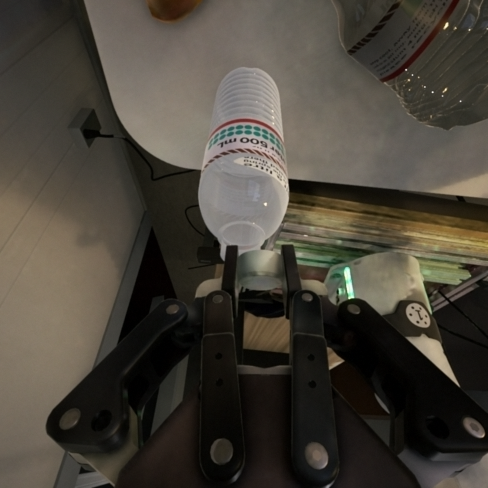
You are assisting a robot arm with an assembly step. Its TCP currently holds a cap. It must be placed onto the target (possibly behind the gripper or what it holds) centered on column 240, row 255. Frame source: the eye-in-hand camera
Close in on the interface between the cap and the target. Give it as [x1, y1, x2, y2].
[200, 180, 330, 310]
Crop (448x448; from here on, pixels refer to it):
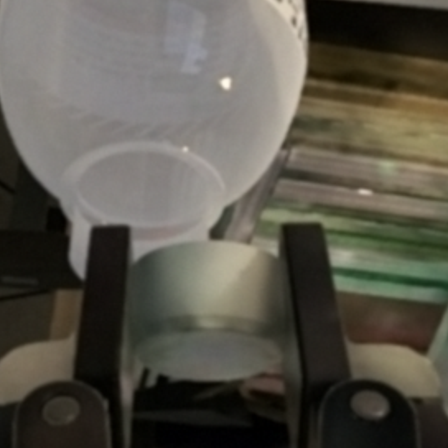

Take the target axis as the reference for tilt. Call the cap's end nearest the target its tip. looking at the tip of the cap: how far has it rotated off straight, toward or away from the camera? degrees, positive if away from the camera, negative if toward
-8°

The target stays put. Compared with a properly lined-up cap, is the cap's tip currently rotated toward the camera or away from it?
The tip is rotated 8° toward the camera.

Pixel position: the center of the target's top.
(139, 260)

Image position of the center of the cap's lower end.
(209, 277)

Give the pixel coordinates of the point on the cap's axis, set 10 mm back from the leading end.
(208, 332)

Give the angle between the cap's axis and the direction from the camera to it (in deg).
65 degrees

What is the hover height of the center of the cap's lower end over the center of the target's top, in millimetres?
3.7 mm

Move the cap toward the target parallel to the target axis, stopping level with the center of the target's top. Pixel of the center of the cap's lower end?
(209, 259)

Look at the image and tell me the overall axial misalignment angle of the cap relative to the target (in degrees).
8 degrees
